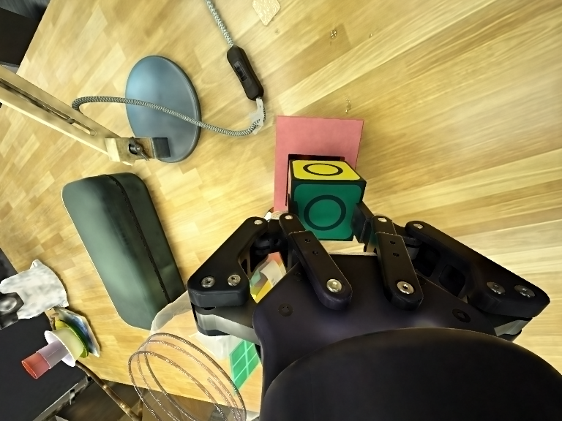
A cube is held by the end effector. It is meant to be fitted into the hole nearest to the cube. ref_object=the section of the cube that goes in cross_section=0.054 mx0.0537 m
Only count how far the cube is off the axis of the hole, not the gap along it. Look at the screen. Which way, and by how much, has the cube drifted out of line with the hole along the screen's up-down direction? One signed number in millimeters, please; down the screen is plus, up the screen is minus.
+2 mm
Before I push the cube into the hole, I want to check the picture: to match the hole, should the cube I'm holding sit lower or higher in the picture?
higher
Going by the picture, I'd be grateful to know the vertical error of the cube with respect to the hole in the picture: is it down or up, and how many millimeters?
Down, 2 mm
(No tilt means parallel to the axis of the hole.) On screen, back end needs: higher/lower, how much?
Higher, 7°
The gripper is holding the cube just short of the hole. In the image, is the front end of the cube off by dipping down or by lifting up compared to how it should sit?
up
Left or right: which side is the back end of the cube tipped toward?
Right
